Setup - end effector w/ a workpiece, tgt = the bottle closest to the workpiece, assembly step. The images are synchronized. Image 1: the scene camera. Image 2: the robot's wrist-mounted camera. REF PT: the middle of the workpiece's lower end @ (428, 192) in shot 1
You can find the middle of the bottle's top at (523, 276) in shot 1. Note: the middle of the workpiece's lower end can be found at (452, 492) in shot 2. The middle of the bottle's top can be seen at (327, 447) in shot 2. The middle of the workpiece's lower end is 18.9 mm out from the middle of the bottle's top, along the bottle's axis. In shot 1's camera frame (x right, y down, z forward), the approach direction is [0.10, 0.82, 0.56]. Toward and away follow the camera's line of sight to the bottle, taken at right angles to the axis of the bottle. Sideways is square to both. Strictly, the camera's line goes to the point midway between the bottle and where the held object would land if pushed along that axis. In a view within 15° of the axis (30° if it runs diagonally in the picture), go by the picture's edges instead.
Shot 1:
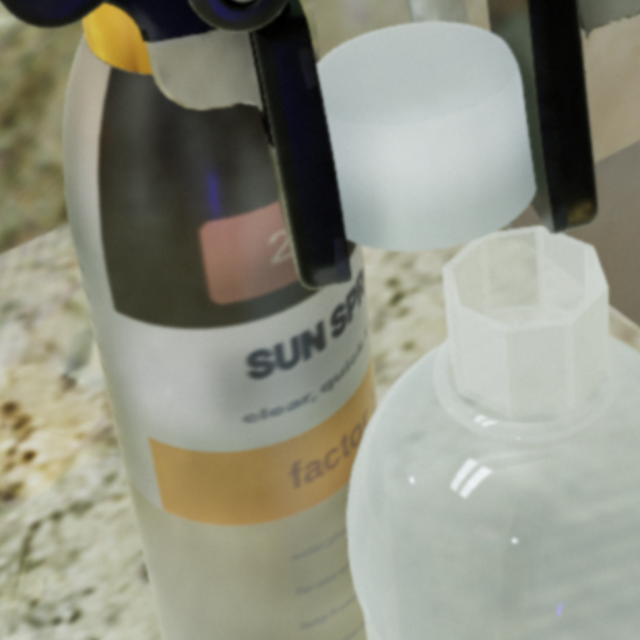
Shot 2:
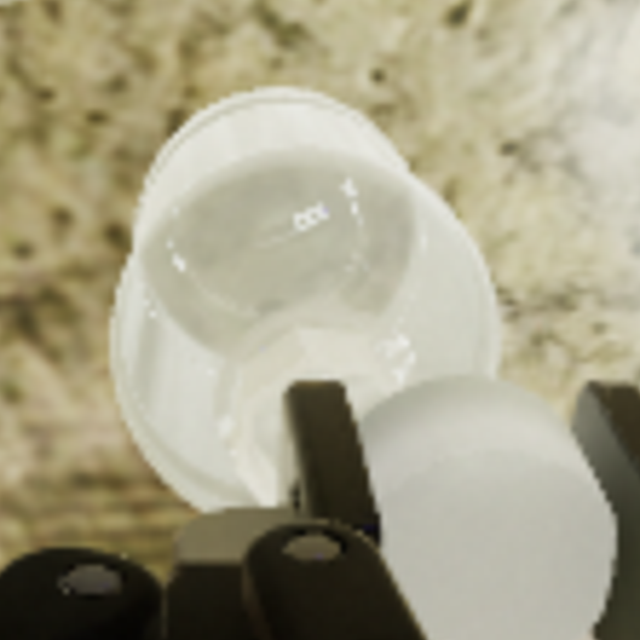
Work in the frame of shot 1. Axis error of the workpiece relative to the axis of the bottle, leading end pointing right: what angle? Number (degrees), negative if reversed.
3
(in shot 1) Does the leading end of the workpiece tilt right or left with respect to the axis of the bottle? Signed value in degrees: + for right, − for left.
3
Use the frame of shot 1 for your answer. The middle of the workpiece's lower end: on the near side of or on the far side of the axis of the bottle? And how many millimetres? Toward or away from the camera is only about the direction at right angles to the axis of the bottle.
4 mm to the near side
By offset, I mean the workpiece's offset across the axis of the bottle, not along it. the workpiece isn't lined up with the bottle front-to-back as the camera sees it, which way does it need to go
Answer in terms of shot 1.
back, away from the camera
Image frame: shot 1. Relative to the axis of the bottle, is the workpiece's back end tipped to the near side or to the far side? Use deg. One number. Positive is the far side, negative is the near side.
6
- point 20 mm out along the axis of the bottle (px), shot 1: (517, 161)
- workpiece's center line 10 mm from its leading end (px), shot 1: (418, 126)
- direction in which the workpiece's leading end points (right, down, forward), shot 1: [0.15, 0.88, 0.46]
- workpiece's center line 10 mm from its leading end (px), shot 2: (468, 535)
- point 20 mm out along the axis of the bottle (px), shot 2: (341, 503)
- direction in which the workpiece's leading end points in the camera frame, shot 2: [0.00, -0.48, 0.88]
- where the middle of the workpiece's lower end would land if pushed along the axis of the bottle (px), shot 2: (429, 440)
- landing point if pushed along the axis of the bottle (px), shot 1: (438, 300)
